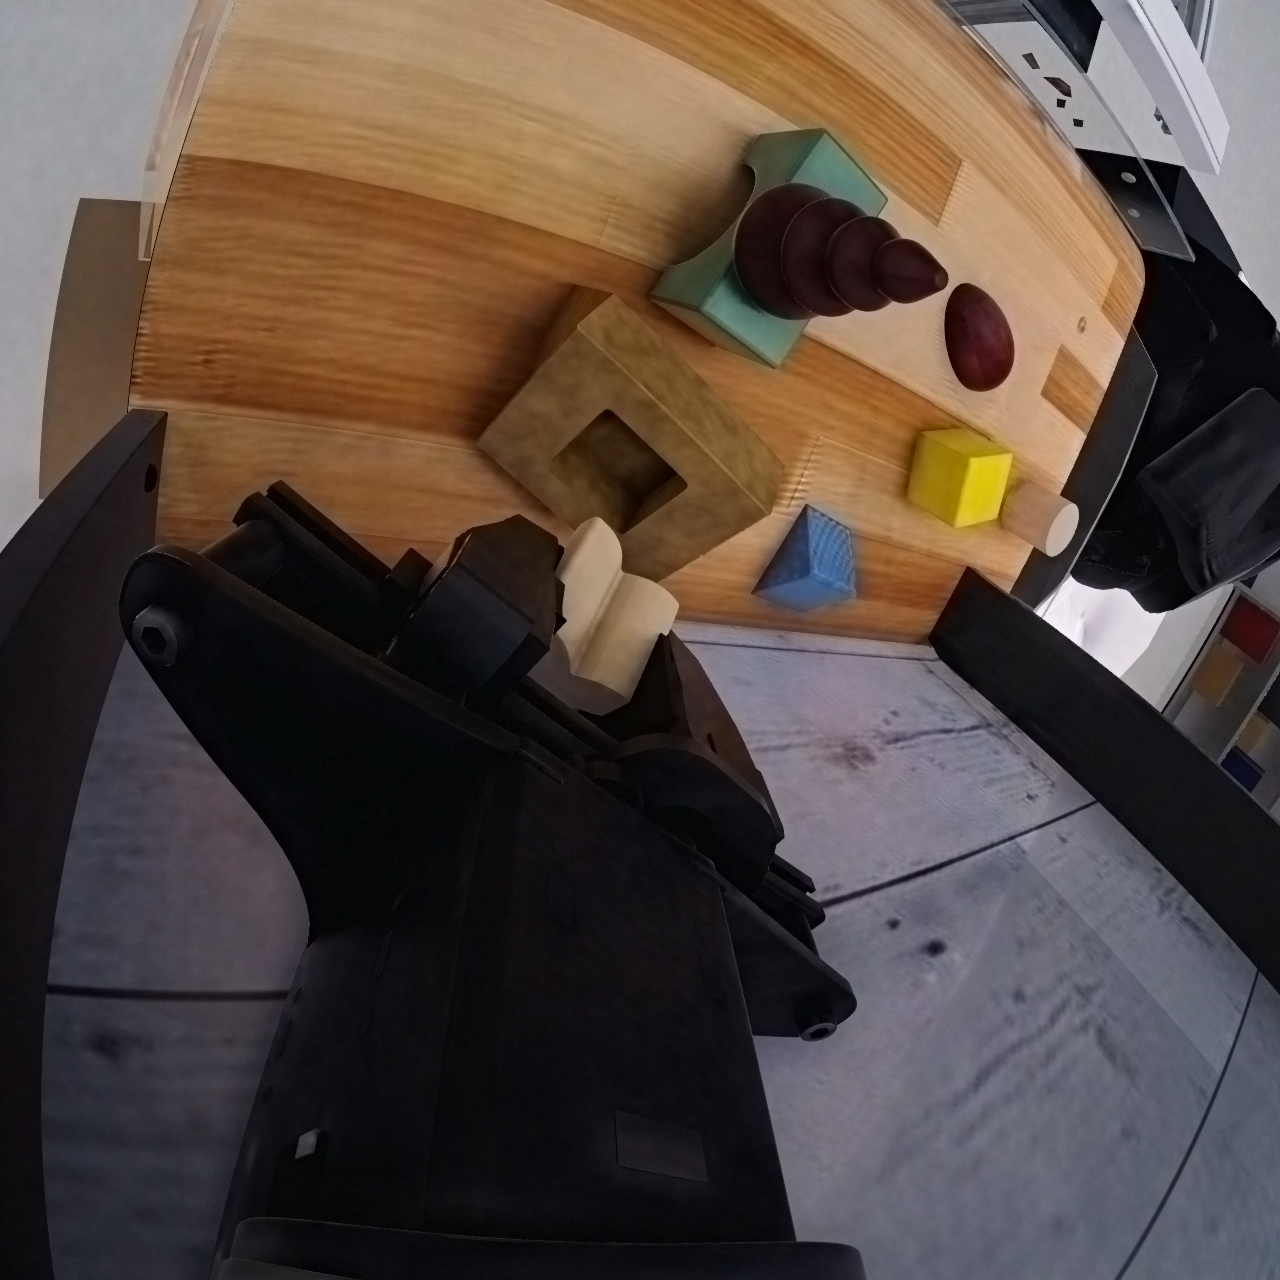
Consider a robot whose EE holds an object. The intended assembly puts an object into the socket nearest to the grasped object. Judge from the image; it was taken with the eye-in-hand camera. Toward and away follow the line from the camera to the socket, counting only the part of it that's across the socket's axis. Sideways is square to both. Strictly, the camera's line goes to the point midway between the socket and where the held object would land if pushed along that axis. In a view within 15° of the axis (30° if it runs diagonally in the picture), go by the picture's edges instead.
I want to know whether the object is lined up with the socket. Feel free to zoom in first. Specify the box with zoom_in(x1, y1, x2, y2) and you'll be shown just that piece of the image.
zoom_in(490, 310, 980, 800)
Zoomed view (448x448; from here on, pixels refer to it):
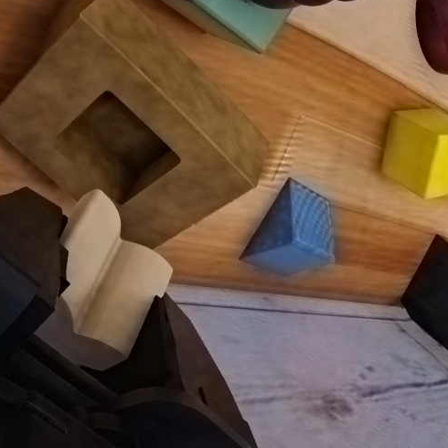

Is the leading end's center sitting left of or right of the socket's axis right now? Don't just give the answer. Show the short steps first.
Leading end at [98, 248], socket at [114, 151]
Gap along the axis ≈ 31.2 mm
Pushed straight in, it lands at [143, 166]
Its miss has a component of 33.2 px right
Scale that way ≈ 4.06 px/mm
Offset = 33.2 / 4.06 = 8.2 mm
So: Right

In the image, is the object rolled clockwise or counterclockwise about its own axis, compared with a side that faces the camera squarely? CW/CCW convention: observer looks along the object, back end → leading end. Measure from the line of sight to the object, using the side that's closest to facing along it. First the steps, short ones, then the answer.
Across its leading end, its midline runs from [58, 208] to [134, 286]
Square to the camera, that would run from [46, 221] to [149, 275]
So it's rolled about 26° clockwise
So: Clockwise

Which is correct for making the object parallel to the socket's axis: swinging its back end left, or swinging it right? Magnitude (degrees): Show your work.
Leading end at [98, 248]
20 mm back along its center line: [61, 319]
If it were straight, that would be at [60, 318]
The difference has a component of 1.2 px right
At about 5.27 px/mm, that's 1.2 / 5.27 = 0.2 mm
Its back end leans asin(0.2 / 20) = 1° that way, so its leading end points left
So: 1° left

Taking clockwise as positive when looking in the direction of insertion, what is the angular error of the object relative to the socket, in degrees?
7°

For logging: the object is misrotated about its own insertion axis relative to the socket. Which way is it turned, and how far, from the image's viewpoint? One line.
clockwise 7 degrees

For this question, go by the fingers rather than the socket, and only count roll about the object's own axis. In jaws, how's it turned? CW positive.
+8°

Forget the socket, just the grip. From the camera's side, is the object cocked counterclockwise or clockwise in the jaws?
clockwise
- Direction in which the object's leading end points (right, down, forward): [0.31, -0.72, 0.62]
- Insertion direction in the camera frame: [0.32, -0.71, 0.63]
